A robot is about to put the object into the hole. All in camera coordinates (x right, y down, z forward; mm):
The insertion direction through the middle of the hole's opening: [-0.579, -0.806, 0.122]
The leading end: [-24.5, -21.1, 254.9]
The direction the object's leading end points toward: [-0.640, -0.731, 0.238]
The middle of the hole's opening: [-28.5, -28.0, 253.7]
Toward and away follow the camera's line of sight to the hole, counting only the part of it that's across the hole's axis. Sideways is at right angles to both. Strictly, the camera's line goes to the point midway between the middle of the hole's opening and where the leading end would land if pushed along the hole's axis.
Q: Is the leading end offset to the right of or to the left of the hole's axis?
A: left

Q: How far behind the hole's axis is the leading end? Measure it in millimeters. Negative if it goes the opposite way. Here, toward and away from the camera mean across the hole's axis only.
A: 2.1

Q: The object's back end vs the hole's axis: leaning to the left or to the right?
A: right

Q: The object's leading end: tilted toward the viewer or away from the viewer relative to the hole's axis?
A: away
